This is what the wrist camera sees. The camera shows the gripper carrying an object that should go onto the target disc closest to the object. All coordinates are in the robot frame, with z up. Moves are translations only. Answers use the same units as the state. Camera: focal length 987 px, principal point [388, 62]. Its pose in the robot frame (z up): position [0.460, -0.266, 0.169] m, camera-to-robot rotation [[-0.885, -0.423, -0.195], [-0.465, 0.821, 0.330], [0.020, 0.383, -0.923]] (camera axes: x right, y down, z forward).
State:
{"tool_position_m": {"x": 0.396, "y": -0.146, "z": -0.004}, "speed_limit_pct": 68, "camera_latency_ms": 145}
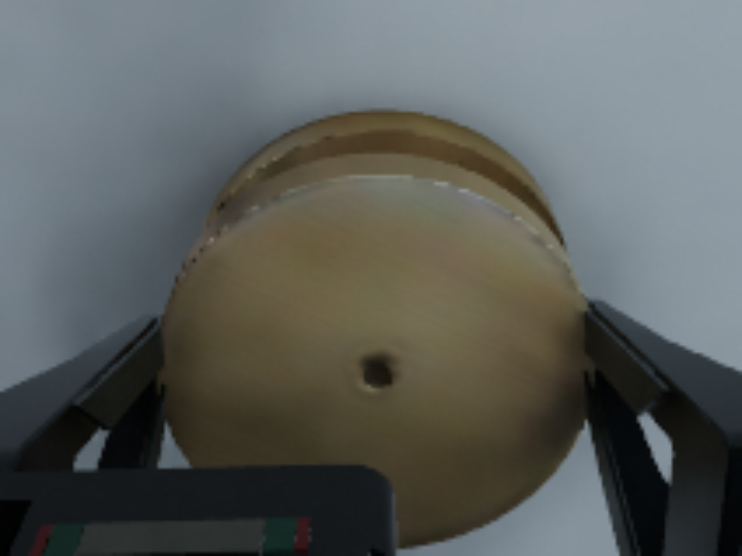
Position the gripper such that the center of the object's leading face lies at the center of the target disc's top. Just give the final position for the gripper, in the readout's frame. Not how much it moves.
{"x": 0.393, "y": -0.143, "z": -0.026}
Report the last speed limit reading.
68%
